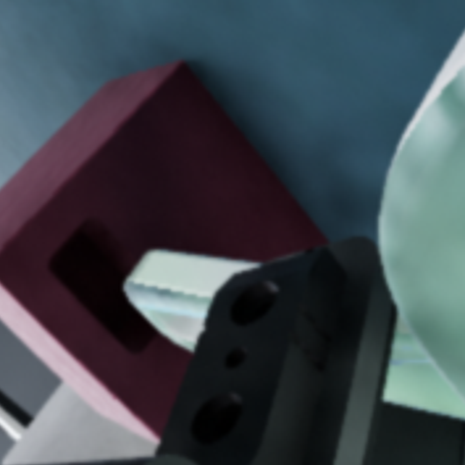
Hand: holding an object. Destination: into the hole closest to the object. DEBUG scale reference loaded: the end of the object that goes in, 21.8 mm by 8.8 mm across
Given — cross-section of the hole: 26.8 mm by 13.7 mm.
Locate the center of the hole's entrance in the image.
(114,286)

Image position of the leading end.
(155,299)

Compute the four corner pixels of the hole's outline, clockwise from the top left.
(92,212), (179,306), (136,358), (43,264)

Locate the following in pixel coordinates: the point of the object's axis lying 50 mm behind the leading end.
(352,338)

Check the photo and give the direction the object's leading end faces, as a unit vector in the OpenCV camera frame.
[-0.59, 0.03, 0.81]

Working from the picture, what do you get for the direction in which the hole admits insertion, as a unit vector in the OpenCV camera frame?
[-0.49, 0.06, 0.87]

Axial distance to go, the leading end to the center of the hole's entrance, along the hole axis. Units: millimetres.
5.2 mm

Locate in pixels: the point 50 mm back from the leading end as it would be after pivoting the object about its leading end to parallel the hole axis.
(323,334)

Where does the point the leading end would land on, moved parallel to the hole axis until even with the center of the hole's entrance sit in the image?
(143,296)

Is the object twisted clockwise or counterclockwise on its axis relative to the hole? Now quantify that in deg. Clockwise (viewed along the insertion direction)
Counterclockwise, 3°

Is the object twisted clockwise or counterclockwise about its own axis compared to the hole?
Counterclockwise

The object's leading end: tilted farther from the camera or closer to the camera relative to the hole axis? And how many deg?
Closer, 7°

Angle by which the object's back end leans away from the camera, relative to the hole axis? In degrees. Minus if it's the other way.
7

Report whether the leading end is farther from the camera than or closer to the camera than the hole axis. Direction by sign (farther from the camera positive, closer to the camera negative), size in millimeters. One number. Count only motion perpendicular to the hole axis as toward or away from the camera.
6.5

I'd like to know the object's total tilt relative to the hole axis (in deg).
7°
